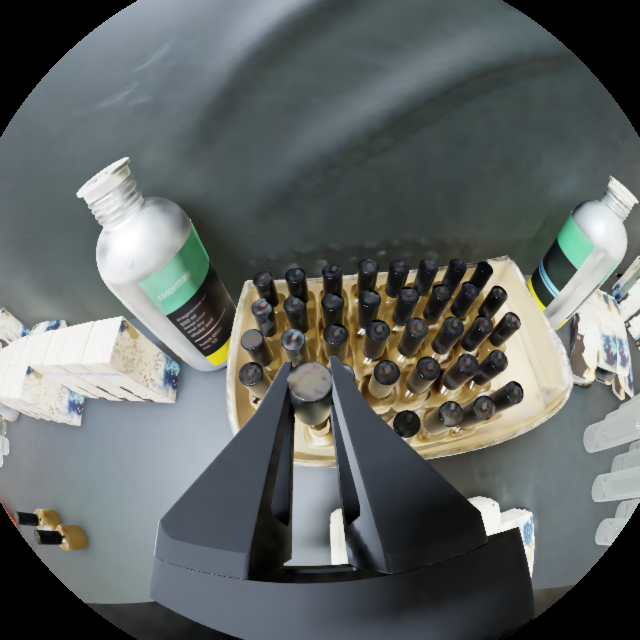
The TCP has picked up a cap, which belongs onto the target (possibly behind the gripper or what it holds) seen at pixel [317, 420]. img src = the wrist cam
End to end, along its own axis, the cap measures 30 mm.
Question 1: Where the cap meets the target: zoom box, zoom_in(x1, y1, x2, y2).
zoom_in(250, 340, 350, 440)
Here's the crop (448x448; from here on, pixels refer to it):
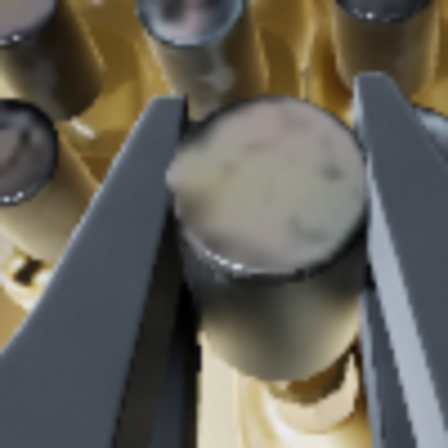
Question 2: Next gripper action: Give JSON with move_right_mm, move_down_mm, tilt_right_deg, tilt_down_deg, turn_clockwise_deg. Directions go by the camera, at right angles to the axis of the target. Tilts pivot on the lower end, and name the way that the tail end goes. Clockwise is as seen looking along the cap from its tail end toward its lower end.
{"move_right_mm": 0.0, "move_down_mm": 0.1, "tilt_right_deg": -4, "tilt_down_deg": 6, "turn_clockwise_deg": 0}
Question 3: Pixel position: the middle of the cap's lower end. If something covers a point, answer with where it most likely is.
[279, 307]
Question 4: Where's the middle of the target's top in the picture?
[302, 360]
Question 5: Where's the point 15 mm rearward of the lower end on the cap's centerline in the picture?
[275, 252]
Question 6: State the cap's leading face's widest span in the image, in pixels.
163
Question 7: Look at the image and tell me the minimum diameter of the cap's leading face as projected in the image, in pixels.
150
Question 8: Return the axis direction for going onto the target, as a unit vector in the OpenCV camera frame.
[0.07, 0.54, 0.84]
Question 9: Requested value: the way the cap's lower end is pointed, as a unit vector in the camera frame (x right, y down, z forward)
[0.00, 0.62, 0.78]
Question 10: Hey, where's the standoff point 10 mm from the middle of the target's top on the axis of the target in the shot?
[295, 345]
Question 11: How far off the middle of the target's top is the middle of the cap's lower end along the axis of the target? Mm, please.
Can't tell exactly when looking along the axis: roughly 21 to 36 mm. A side view would help.
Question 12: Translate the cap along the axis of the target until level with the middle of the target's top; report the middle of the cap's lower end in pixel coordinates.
[302, 359]
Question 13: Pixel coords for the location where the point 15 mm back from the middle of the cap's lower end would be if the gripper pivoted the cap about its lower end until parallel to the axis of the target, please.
[262, 269]
